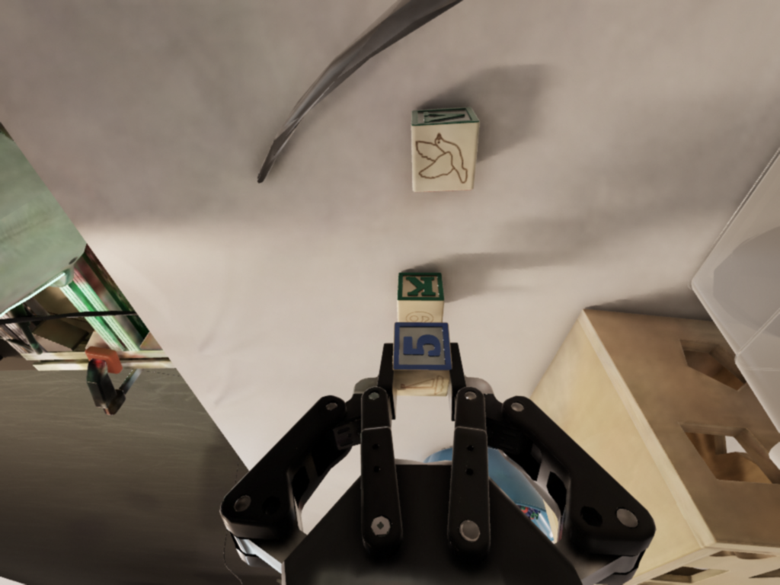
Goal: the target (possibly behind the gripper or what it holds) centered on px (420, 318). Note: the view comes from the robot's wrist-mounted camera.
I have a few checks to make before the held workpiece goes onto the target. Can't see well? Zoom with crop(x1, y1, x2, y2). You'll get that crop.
crop(310, 240, 500, 430)
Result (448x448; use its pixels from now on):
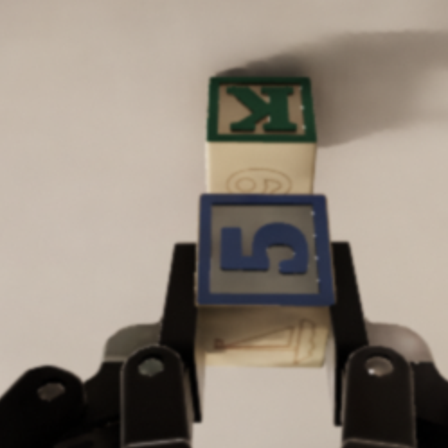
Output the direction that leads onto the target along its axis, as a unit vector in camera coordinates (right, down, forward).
[0.05, -0.64, 0.77]
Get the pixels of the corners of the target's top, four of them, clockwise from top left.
(204, 141), (318, 142), (311, 223), (207, 222)
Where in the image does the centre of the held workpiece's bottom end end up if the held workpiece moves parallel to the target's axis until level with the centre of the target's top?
(259, 164)
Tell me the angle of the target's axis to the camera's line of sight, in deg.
43.8
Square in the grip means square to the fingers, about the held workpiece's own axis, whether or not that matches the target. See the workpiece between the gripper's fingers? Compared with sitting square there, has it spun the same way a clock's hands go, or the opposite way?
It has spun the same way as a clock's hands, by 2.4°.
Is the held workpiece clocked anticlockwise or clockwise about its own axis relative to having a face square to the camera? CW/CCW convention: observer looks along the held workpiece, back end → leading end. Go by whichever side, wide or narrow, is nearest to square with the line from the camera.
clockwise
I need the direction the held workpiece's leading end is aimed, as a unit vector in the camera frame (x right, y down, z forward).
[0.04, -0.76, 0.65]
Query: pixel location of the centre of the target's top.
(260, 184)
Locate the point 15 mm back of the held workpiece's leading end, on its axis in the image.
(262, 282)
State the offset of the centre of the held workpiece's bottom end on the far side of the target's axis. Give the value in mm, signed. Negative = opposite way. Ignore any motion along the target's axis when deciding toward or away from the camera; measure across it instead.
-7.1
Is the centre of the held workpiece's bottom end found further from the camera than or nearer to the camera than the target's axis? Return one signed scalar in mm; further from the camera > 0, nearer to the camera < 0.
-7.1
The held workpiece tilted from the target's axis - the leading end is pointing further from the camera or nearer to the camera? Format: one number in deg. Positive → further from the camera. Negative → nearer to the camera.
-10.3
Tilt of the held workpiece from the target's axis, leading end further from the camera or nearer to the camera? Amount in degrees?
10.3 degrees nearer
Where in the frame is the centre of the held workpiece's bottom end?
(260, 228)
